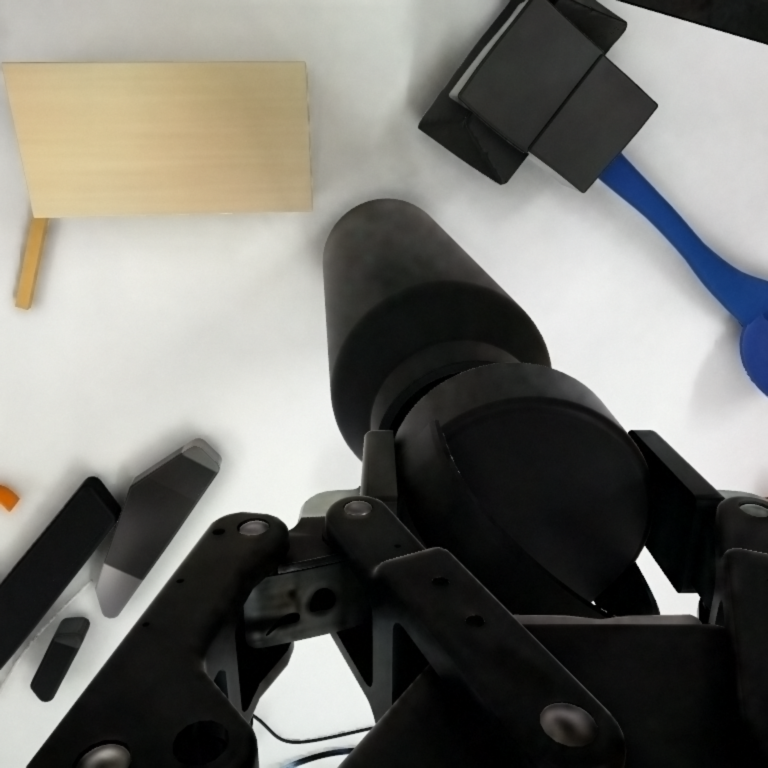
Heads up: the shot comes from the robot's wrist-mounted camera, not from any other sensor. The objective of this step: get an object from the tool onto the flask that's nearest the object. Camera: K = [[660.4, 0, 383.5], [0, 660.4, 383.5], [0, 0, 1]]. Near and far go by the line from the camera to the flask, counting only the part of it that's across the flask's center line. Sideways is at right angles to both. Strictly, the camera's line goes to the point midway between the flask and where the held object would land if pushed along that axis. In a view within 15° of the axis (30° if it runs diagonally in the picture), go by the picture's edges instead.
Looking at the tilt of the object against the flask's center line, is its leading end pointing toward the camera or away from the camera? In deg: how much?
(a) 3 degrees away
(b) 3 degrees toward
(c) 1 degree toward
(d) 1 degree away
a
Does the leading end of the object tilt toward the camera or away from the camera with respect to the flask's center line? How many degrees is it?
3 degrees away
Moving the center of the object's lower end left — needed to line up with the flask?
yes
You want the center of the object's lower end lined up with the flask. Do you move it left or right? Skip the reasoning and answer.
left
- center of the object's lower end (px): (503, 470)
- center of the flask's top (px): (467, 447)
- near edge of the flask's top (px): (430, 370)
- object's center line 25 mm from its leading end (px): (524, 526)
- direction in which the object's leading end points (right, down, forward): [-0.02, -0.37, 0.93]
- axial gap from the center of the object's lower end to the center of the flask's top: 16 mm
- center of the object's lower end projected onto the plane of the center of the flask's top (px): (488, 441)
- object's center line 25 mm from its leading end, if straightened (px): (533, 528)
